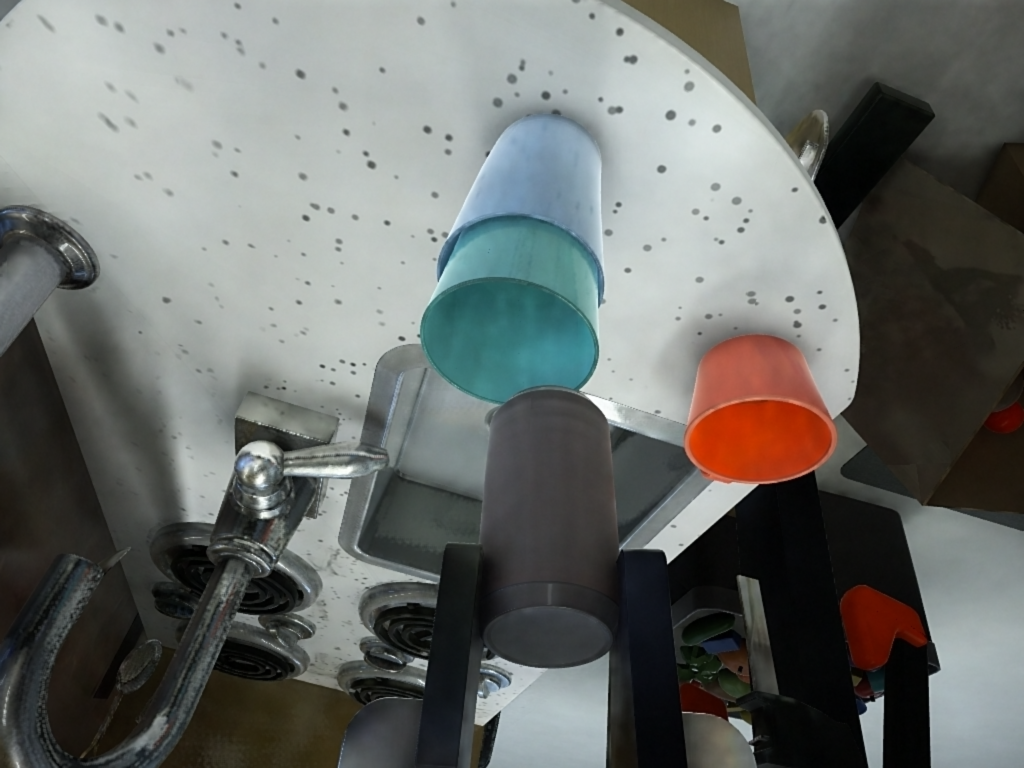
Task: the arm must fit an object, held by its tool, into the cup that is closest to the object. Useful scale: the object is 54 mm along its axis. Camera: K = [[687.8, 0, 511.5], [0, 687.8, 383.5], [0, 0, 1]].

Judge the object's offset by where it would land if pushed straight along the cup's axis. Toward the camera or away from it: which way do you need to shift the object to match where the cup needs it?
Away

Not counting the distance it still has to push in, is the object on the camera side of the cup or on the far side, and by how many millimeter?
On the camera side, 4.8 mm.

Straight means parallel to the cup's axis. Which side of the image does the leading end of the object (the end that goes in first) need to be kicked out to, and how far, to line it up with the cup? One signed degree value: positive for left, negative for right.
-5°

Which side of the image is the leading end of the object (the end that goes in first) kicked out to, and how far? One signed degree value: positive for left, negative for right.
5°

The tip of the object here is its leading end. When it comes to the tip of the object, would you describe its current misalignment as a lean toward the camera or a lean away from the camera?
Away

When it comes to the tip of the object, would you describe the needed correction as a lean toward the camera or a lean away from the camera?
Toward
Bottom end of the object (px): (549, 421)
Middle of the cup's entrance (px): (508, 347)
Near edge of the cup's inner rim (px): (517, 283)
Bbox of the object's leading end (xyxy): [496, 382, 602, 456]
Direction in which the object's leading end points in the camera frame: [0.04, -0.69, 0.73]
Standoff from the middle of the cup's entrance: 25.6 mm
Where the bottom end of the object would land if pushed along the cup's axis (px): (560, 344)
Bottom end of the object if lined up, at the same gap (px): (491, 423)
